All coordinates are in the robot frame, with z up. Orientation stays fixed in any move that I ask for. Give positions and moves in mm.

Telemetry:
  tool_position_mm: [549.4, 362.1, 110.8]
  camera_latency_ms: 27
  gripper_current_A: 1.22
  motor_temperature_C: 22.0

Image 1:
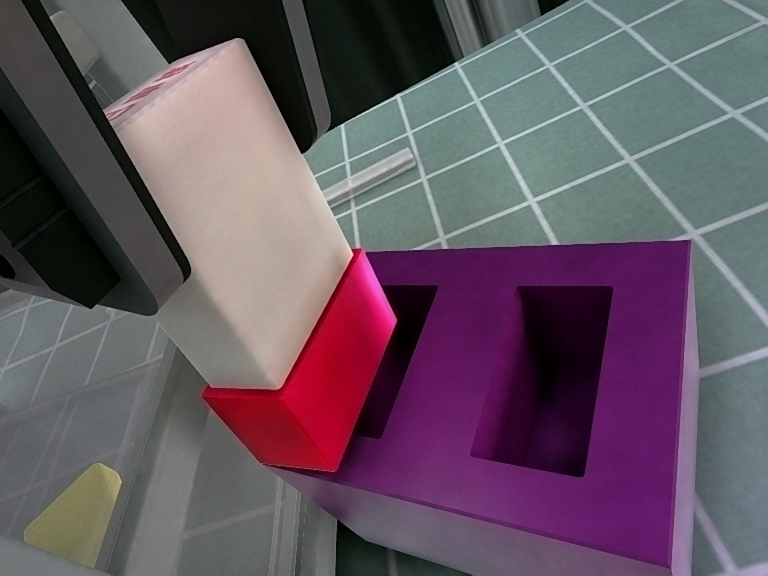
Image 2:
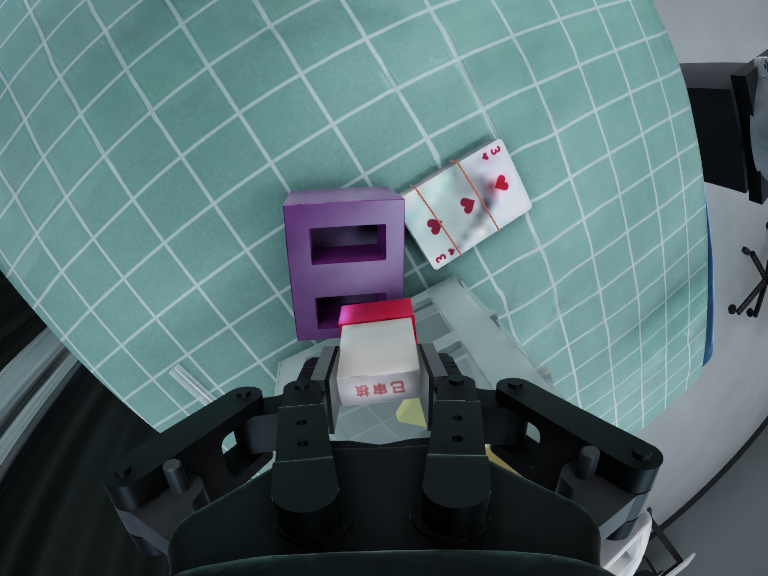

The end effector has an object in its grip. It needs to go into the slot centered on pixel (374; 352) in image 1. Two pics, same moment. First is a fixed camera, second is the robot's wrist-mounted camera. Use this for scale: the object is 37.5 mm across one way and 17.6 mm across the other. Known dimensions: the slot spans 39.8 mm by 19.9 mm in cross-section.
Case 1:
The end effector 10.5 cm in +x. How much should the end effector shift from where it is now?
[105.0, 0.0, 0.0]
